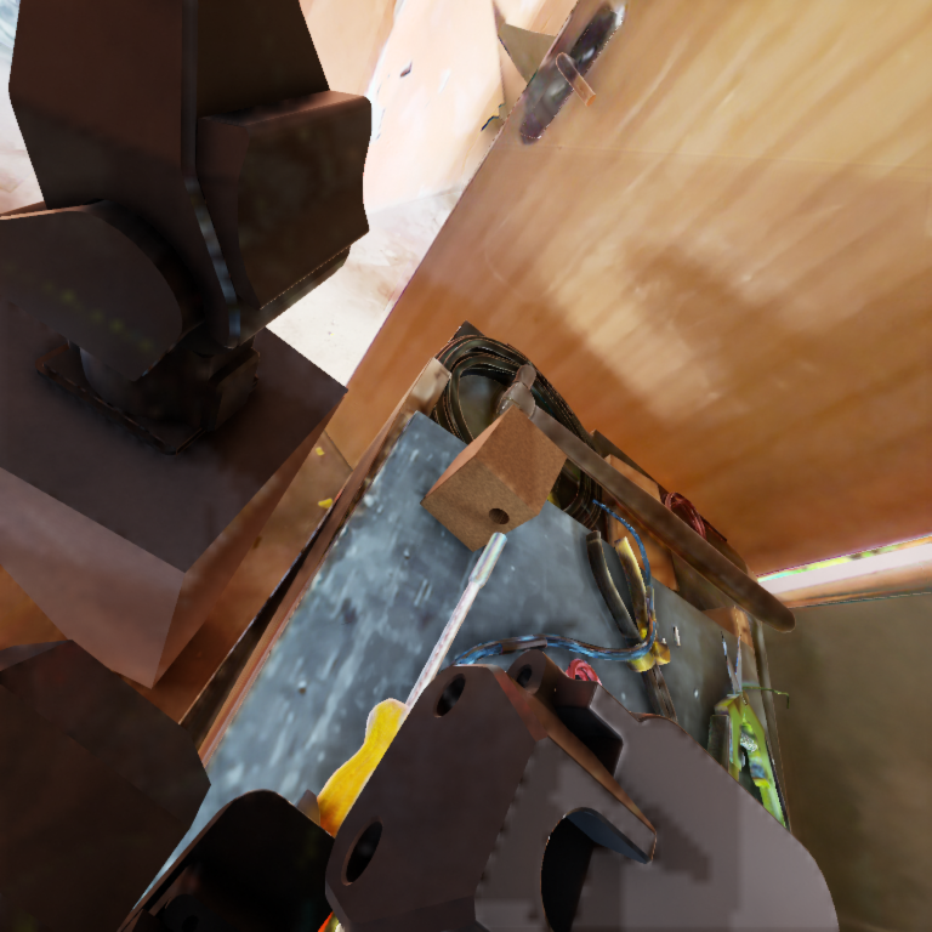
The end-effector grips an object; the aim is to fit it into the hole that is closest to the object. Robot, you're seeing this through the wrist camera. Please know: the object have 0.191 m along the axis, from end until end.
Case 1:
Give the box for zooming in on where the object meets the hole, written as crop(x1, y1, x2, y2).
crop(430, 480, 560, 610)
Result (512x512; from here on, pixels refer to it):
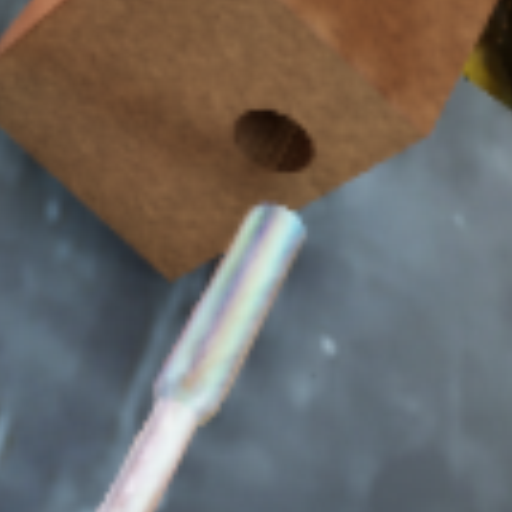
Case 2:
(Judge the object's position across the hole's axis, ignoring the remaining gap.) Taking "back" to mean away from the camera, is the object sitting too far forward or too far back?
too far back
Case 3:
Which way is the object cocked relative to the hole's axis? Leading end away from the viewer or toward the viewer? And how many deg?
0°
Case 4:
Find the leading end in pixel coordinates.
(277,223)
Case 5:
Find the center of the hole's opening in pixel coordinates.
(273,141)
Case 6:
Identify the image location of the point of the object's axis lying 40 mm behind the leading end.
(153,447)
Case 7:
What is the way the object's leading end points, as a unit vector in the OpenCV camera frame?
[0.44, -0.58, 0.68]
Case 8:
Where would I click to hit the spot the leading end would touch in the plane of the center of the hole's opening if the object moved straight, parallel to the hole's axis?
(297,188)
